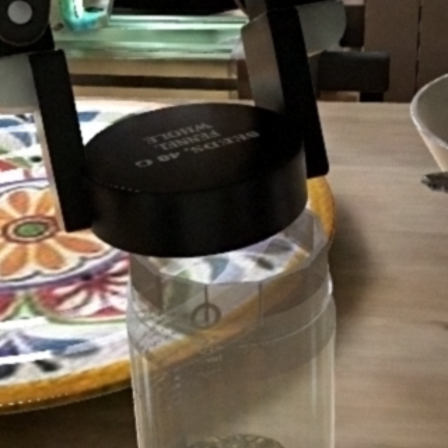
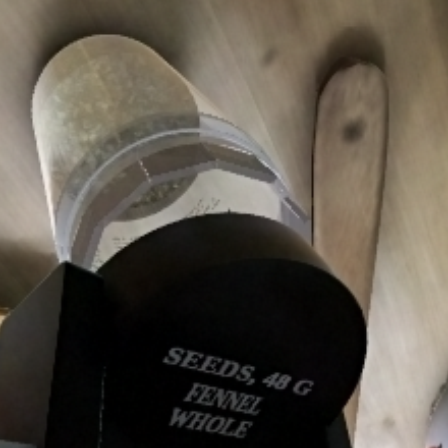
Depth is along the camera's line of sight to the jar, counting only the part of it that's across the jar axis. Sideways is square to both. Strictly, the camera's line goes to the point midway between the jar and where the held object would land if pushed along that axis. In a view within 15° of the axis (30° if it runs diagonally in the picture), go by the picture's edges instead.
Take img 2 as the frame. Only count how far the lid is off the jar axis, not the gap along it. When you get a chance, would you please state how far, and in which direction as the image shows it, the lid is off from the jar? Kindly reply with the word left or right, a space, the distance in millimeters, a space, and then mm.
left 4.7 mm
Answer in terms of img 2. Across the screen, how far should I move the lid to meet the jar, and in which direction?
4.7 mm to the right
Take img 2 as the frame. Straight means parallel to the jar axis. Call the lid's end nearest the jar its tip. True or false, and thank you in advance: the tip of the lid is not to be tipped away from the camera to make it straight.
False
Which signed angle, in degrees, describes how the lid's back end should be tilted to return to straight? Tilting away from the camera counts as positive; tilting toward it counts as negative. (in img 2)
-3°
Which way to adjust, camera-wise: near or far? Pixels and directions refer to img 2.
Near.
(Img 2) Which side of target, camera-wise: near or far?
Far.
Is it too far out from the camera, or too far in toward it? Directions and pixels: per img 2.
Too far out from the camera, 7.5 mm.
